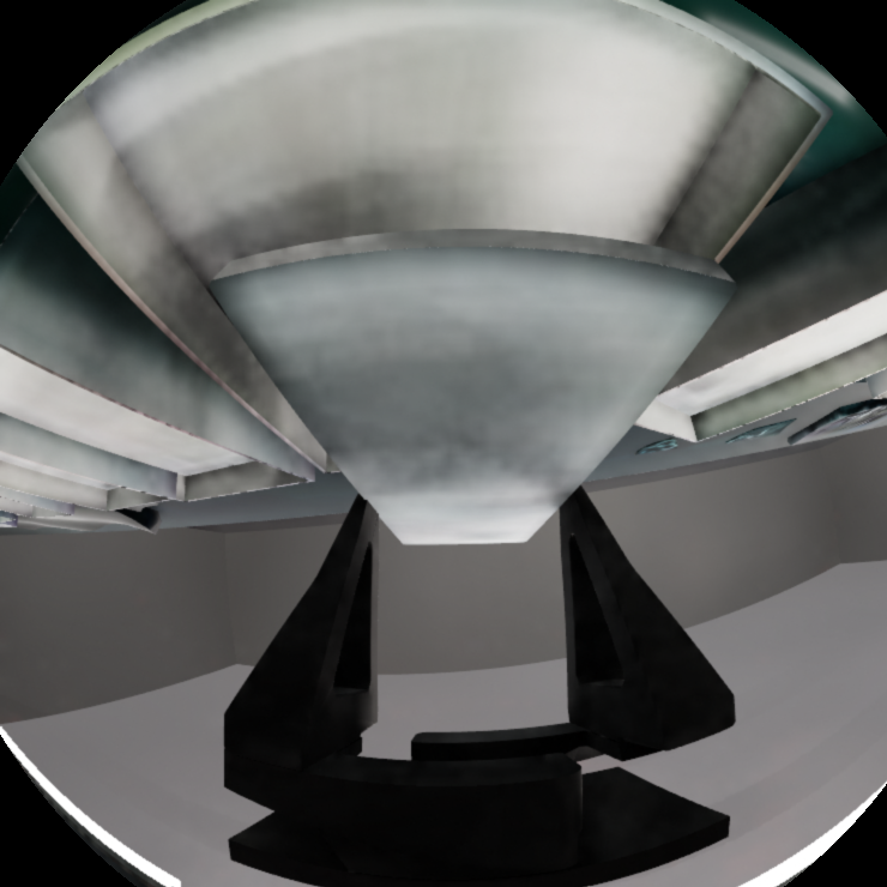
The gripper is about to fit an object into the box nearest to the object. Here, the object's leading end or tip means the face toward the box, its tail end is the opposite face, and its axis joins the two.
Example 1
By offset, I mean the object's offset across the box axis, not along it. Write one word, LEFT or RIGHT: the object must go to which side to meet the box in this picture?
LEFT
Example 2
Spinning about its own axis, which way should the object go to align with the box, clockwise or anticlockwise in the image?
It should go clockwise.
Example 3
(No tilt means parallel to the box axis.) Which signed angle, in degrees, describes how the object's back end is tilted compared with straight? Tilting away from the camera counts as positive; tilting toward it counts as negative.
-8°
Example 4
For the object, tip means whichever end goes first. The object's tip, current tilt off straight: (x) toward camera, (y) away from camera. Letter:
y
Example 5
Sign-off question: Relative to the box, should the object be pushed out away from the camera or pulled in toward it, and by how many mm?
In toward the camera, 18.0 mm
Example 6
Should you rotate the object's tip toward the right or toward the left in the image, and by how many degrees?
Toward the left, 5°
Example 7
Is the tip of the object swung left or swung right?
It's swung right.
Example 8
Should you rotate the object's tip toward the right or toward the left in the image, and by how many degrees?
Toward the left, 5°
